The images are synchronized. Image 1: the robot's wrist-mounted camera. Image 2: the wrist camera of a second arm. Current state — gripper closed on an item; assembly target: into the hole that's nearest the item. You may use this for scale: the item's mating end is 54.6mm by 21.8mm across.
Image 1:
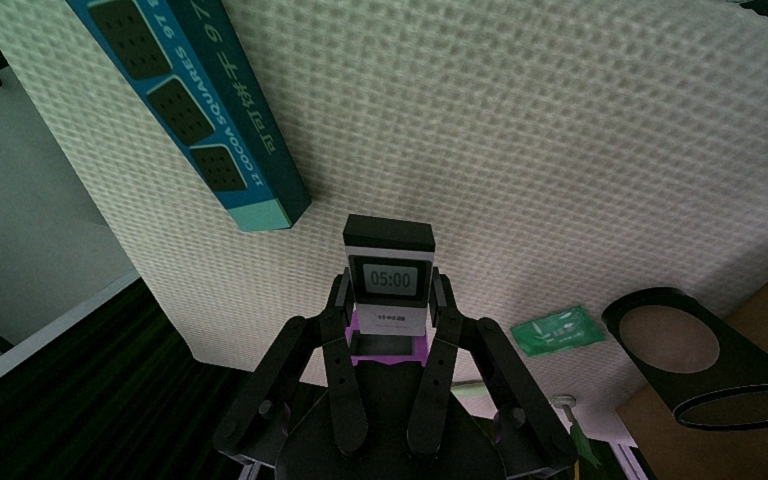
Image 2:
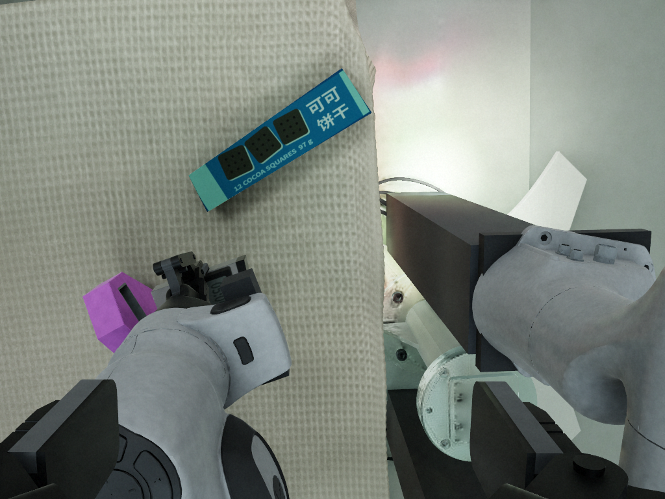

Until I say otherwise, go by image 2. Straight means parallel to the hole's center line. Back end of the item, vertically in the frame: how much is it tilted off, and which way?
12°, down
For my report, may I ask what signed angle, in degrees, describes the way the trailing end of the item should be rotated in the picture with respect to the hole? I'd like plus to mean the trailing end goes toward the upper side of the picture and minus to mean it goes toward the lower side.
+12°
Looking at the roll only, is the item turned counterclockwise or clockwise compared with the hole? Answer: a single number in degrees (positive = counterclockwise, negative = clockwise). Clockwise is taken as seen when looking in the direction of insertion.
2
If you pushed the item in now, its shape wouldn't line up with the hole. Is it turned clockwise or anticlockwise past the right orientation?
It's turned anticlockwise past it.
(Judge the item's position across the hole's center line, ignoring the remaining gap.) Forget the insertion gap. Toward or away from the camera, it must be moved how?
Toward the camera
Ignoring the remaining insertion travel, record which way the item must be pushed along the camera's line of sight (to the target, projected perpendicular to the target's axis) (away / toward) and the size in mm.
Toward, 6 mm
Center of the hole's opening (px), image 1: (380, 341)
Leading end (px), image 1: (392, 323)
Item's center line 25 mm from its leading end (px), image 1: (392, 305)
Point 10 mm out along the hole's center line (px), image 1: (378, 335)
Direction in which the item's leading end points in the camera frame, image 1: [0.00, 0.80, 0.60]
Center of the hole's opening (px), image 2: (137, 310)
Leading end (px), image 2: (162, 311)
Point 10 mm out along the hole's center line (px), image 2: (145, 305)
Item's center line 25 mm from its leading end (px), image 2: (184, 304)
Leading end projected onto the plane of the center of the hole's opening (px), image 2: (145, 320)
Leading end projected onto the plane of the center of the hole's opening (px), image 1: (396, 336)
